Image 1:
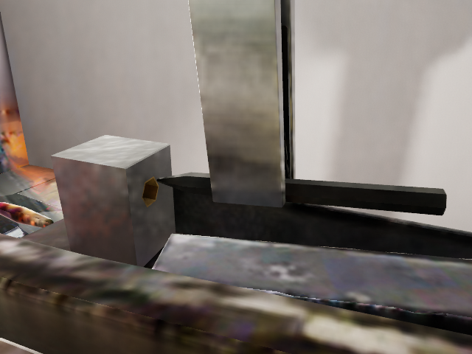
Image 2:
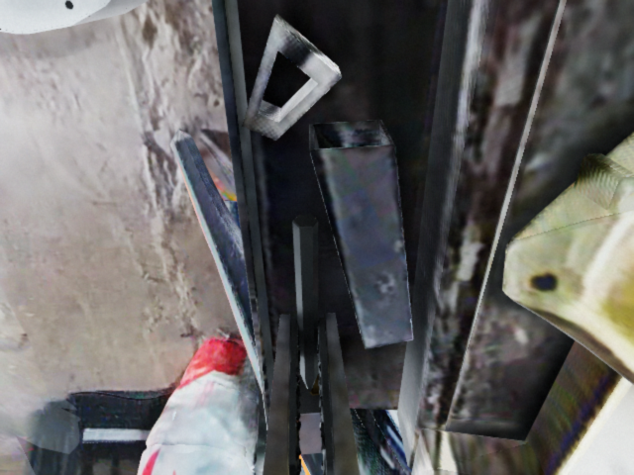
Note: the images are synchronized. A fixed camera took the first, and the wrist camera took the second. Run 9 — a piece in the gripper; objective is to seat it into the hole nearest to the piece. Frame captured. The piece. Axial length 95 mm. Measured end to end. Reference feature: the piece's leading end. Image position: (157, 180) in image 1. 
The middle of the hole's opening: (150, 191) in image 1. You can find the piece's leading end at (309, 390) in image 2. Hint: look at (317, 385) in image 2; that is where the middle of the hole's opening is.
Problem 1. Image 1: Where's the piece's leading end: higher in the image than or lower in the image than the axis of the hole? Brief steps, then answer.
Leading end at (157, 180), hole at (150, 191)
Gap along the axis ≈ 0.8 mm
Pushed straight in, it lands at (155, 179)
Its miss has a component of 12.7 px up in the image
Scale that way ≈ 2.64 px/mm
Offset = 12.7 / 2.64 = 4.8 mm
=> Higher
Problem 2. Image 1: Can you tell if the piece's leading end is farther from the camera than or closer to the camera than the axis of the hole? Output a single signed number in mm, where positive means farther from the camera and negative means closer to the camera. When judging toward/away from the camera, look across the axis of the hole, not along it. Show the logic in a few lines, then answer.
Image 1: leading end at (157, 180), hole at (150, 191)
Image 2: leading end at (309, 390), hole at (317, 385)
Let g be the gap along the axis, d the offset away from image 1's camera, and s the offset downward in image 1
s ≈ -4.8 mm
In image 1 it looks 1.5 mm out along the axis: 0.85 g + 0.53 d + 0.01 s = 1.5
In image 2 it looks -3.5 mm across the axis (right is positive): -0.91 d + 0.41 s = -3.5
Solving: g = 0.8 mm, d = 1.7 mm
=> 1.7
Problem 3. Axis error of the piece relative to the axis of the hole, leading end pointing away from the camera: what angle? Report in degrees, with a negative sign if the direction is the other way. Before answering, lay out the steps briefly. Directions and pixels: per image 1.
If it were straight, the piece would be seen about 59° from end-on
It's seen about 57° from end-on
Its tail end leans 59 - 57 = 2° closer to the camera, so its leading end points farther from the camera
=> 2
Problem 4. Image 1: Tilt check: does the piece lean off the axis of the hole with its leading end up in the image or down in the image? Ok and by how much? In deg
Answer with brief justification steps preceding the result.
Leading end at (157, 180)
50 mm back along its center line: (286, 190)
If it were straight, that would be at (285, 203)
The difference has a component of 13.0 px up in the image
At about 3.0 px/mm, that's 13.0 / 3.0 = 4.3 mm
Its tail end leans asin(4.3 / 50) = 5° that way, so its leading end points down in the image
=> Down, 5°
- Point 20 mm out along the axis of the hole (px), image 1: (198, 201)
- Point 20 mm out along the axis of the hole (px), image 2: (317, 355)
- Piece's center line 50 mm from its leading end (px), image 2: (307, 318)
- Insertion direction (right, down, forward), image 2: [0.00, 0.83, 0.55]
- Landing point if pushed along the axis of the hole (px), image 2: (309, 392)
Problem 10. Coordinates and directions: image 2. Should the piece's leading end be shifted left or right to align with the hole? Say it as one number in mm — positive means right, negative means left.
3.6
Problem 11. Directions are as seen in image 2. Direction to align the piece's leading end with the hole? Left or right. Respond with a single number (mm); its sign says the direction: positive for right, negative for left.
3.6
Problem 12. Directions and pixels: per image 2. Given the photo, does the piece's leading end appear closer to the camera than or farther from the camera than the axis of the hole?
Closer
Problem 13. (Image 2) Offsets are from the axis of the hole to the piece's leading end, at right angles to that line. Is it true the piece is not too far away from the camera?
Yes
